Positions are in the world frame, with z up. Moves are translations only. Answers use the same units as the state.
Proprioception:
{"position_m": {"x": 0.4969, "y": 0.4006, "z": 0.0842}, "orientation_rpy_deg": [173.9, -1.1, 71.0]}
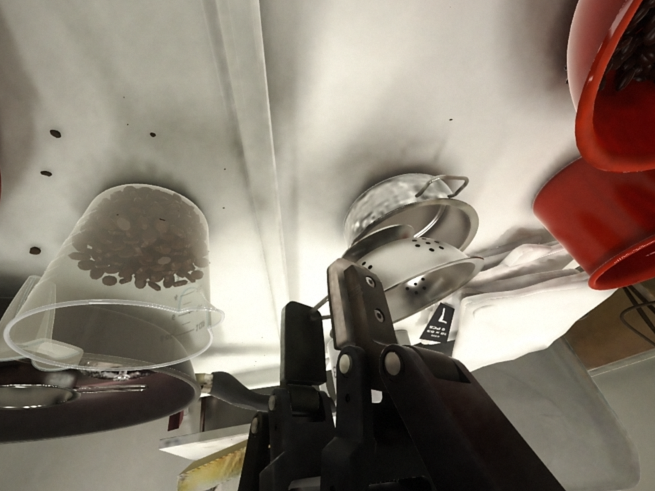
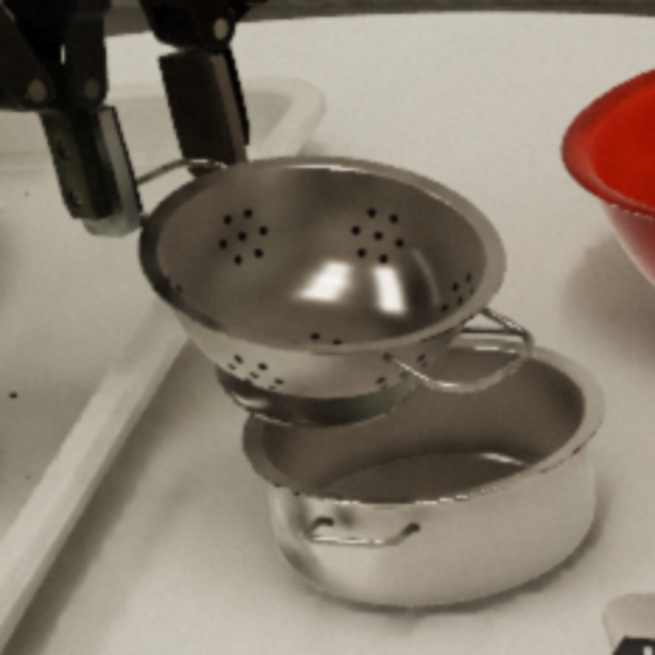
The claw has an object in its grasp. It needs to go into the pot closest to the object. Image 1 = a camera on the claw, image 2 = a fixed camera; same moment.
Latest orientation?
[173.9, -1.1, 71.0]
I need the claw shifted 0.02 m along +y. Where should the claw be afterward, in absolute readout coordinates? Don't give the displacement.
{"x": 0.4969, "y": 0.4206, "z": 0.0842}
